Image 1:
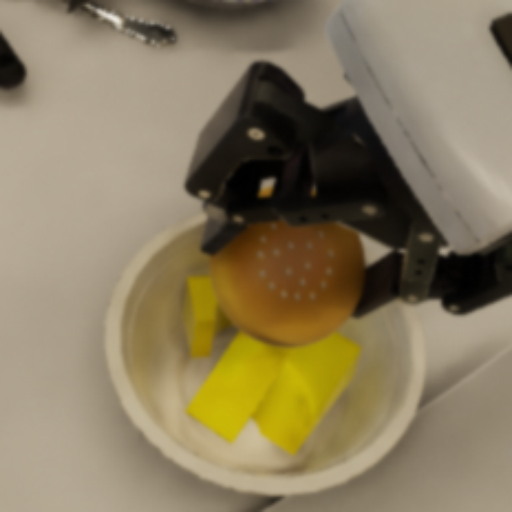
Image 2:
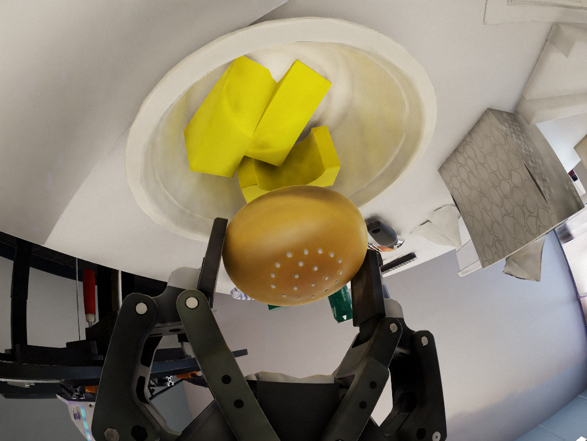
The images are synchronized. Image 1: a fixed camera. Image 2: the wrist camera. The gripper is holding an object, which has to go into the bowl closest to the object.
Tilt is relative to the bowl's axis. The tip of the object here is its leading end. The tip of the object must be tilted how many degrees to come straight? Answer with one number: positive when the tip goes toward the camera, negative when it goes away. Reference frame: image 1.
+22.5°

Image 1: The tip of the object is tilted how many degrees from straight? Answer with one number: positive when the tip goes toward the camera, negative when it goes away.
-22.5°

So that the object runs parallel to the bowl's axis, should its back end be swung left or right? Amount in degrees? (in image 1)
14.6° left

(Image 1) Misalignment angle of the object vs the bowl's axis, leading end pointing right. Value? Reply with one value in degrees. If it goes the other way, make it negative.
-14.6

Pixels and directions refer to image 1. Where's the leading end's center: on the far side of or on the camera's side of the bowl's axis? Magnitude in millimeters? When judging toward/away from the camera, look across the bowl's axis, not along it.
21.3 mm to the far side

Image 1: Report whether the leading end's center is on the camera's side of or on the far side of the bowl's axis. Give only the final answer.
Far side

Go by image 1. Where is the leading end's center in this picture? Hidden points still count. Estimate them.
(286, 266)

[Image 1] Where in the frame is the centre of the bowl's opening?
(269, 335)

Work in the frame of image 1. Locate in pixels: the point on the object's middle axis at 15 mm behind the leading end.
(296, 262)

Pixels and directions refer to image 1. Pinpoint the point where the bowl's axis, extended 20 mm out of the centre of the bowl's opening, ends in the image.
(277, 314)

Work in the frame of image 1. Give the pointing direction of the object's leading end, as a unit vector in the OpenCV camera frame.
[-0.21, 0.15, 0.97]

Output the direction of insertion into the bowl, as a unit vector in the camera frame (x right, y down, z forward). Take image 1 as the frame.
[-0.11, 0.57, 0.81]

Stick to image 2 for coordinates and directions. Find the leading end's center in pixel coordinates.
(295, 246)

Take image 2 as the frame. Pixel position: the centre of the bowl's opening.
(294, 177)

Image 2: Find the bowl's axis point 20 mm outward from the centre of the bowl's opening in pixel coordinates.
(305, 213)

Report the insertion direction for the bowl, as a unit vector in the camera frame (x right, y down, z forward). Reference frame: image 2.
[-0.25, -0.87, 0.42]

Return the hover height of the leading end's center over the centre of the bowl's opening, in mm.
27.3

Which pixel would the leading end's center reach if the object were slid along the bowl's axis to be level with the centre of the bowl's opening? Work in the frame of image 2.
(282, 201)

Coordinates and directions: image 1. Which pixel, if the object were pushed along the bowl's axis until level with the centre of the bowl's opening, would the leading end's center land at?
(275, 297)
